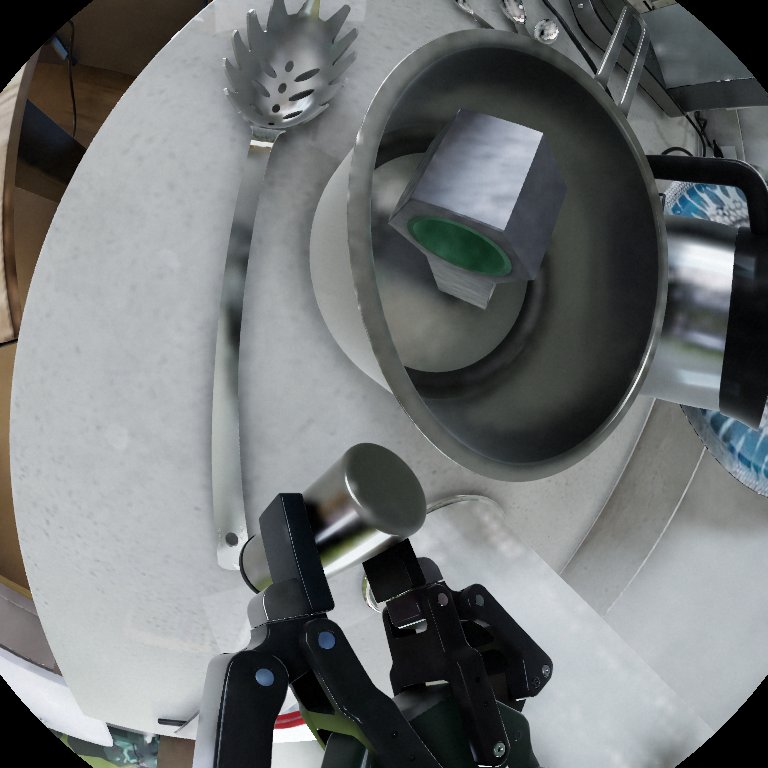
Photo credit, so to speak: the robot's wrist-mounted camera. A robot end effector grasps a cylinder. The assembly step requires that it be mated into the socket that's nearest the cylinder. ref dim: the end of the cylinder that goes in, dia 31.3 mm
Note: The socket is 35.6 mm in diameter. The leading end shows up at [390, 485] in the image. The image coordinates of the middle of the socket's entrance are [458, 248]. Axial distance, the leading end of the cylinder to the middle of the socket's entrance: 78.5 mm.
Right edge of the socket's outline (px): [503, 269]
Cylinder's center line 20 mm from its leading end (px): [350, 514]
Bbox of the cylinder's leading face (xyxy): [344, 440, 429, 534]
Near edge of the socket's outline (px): [464, 228]
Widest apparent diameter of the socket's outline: 100 px
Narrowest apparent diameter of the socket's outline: 35 px
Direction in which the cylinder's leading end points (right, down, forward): [0.63, -0.65, -0.43]
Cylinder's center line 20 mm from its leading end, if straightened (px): [361, 537]
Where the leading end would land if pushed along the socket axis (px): [506, 237]

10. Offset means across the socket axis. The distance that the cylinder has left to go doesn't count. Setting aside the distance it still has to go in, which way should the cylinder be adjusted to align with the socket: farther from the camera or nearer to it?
Farther

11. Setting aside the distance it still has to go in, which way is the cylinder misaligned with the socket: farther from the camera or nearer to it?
Nearer

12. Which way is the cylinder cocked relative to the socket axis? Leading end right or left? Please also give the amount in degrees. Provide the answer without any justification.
18.7 degrees right

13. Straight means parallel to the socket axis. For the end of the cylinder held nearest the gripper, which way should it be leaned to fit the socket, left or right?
right

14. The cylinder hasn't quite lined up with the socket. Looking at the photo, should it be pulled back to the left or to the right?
It should be pulled back to the left.

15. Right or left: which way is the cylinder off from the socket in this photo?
It's off to the right.

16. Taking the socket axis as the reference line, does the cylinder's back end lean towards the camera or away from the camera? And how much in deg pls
19.8 degrees away

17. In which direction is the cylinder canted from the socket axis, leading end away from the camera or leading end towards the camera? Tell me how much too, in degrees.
19.8 degrees towards
